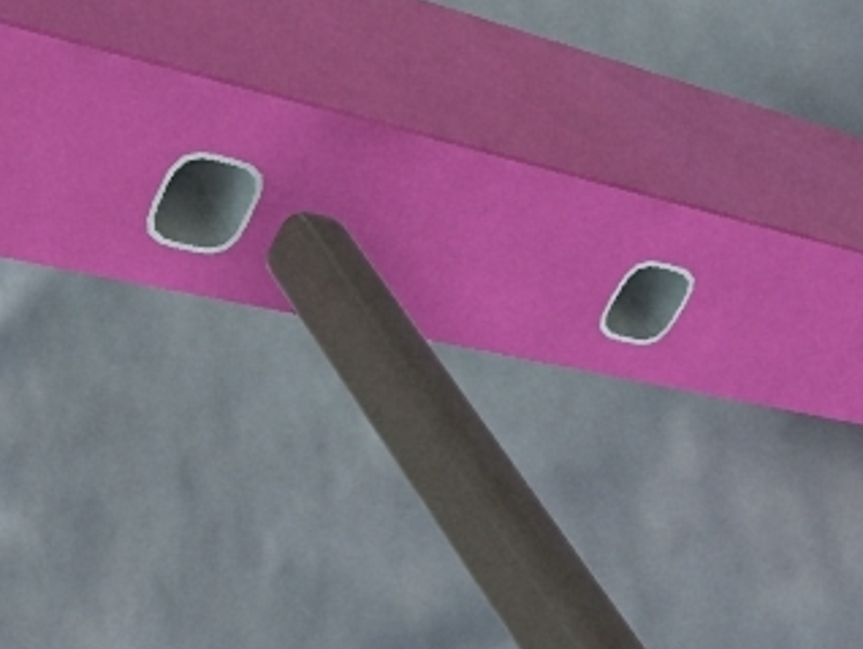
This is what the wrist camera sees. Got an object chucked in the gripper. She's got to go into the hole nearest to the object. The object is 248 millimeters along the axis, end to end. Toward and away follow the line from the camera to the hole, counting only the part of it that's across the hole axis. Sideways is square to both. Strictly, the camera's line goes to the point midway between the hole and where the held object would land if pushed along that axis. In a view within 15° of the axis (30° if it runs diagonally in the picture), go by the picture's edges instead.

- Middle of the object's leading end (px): (302, 241)
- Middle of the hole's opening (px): (205, 203)
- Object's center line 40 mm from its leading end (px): (544, 594)
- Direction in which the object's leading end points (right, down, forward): [-0.44, -0.63, 0.64]
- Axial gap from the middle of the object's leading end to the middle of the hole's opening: 8.1 mm
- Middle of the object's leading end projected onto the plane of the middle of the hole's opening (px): (262, 185)
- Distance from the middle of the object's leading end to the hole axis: 4.7 mm
